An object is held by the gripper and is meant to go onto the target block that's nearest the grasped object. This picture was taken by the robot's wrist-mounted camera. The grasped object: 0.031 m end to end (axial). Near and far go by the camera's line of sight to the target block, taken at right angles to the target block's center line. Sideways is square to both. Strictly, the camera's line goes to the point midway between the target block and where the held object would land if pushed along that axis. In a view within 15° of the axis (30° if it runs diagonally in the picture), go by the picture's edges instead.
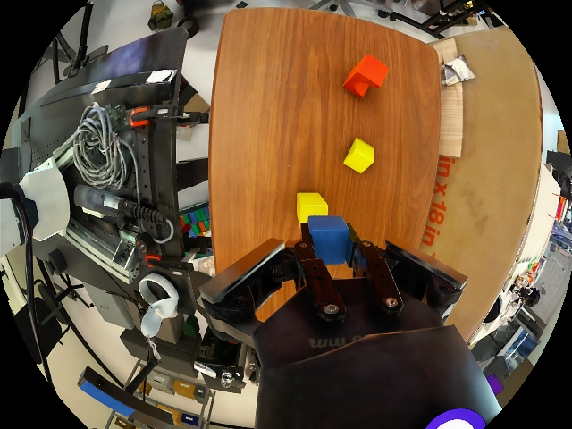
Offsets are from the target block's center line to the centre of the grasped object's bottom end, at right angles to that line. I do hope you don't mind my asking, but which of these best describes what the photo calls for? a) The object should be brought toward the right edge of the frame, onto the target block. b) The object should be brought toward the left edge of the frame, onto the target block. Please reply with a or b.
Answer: b

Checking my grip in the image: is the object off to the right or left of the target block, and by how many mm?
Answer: Right, 2.9 mm

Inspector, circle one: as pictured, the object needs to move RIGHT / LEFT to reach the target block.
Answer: Left

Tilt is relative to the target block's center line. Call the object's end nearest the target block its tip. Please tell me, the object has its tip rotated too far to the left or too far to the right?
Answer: Too far to the right.

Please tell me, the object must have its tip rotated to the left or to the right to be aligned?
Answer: To the left.

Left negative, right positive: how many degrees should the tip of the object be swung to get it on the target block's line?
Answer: -4°
